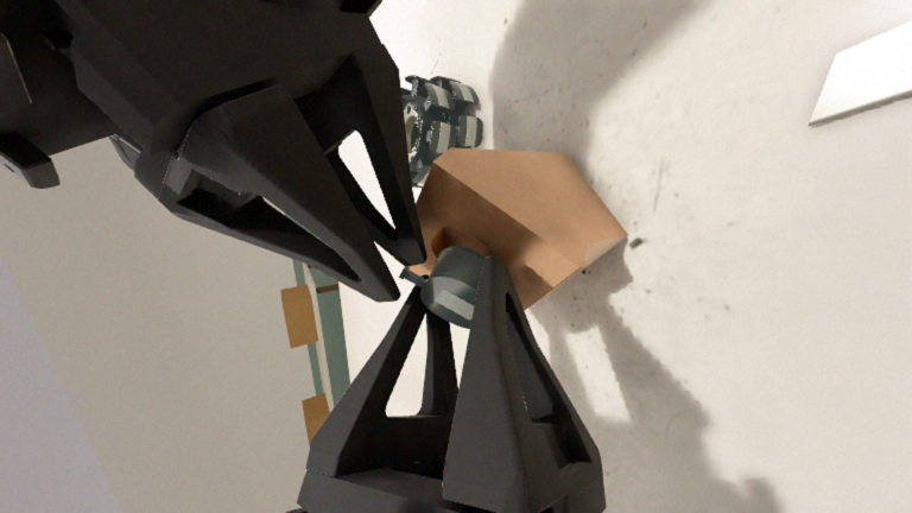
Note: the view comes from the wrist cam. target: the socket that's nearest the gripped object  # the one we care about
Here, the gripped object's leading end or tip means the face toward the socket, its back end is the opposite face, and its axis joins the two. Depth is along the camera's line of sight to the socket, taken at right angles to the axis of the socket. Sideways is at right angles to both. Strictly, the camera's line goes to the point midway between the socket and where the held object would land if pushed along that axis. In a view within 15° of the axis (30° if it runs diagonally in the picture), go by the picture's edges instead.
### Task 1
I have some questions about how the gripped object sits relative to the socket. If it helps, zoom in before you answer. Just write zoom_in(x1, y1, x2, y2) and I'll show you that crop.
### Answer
zoom_in(410, 190, 590, 370)
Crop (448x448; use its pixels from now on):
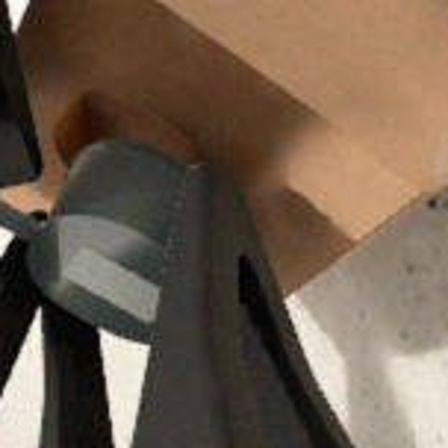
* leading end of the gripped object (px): (148, 204)
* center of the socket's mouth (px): (128, 160)
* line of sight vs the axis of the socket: 46°
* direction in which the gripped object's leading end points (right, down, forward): [0.29, -0.64, 0.71]
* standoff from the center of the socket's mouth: 8.2 mm
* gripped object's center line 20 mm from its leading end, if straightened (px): (101, 278)
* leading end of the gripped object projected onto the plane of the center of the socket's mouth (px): (164, 178)

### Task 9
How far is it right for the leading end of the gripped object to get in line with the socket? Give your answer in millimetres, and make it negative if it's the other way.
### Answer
-7.9

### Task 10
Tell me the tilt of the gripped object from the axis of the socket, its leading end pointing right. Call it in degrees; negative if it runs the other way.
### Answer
-8

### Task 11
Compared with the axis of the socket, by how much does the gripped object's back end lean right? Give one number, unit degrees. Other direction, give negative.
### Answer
8
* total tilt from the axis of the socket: 9°
